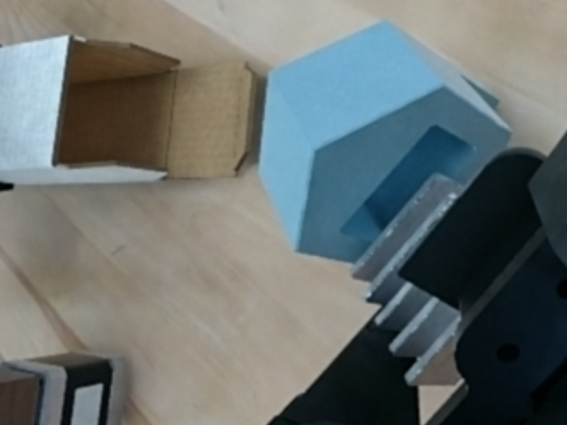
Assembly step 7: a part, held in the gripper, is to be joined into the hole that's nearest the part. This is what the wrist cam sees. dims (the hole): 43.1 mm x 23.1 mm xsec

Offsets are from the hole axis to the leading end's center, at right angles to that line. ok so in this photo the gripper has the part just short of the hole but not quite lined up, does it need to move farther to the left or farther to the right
farther to the right
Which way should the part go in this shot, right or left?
It should go right.
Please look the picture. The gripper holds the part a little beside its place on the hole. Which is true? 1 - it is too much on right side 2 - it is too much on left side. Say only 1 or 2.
2
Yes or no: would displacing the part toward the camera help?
Yes
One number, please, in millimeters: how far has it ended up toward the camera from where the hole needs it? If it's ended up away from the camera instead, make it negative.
-14 mm
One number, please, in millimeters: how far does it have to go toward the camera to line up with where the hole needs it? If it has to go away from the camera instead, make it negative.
+14 mm
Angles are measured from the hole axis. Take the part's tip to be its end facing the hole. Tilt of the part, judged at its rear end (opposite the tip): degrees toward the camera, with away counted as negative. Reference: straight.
2.6°
